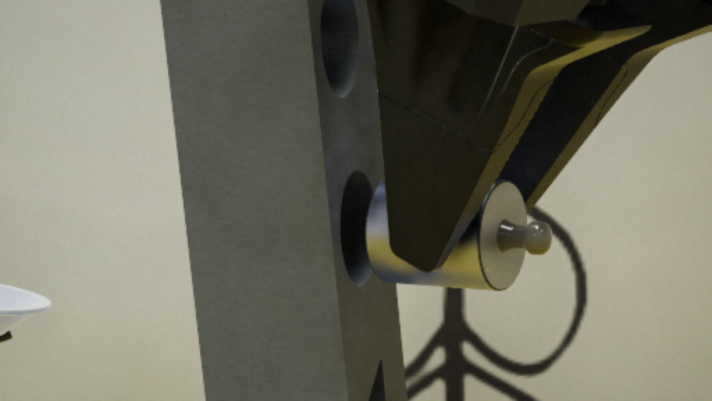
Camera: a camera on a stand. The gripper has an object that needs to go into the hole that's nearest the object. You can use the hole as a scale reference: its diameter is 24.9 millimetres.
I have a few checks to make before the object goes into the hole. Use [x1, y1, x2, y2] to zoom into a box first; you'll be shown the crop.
[300, 50, 640, 390]
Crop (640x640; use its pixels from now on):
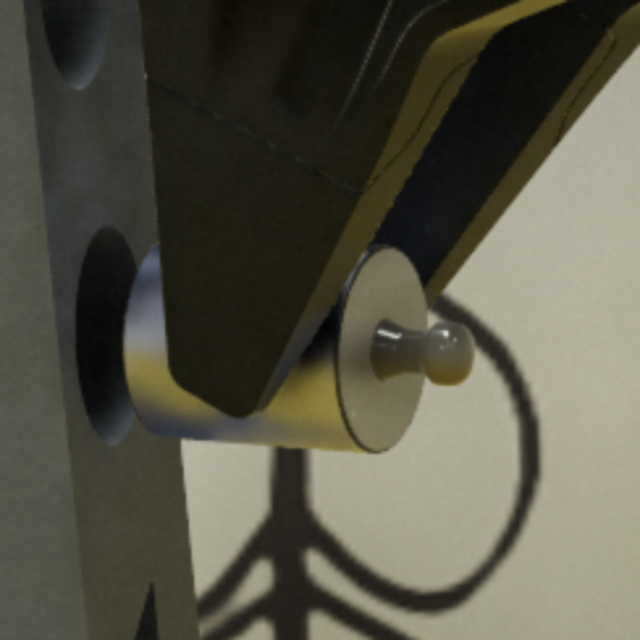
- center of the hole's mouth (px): (110, 335)
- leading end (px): (170, 336)
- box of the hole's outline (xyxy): [75, 226, 145, 444]
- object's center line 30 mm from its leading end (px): (409, 351)
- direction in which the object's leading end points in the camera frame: [-0.87, -0.05, 0.49]
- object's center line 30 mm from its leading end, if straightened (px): (427, 331)
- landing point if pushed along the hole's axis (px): (106, 337)
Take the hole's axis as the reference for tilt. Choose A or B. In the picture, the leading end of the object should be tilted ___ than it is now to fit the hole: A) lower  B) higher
A
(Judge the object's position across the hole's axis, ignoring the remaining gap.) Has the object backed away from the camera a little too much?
No
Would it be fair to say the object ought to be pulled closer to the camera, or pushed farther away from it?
pushed
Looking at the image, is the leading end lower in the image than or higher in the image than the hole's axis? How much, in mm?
lower, 0.2 mm
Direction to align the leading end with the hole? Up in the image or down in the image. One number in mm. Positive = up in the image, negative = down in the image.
0.2
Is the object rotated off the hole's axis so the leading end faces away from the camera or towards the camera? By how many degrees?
away, 11°
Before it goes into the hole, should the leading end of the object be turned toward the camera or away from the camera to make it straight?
toward
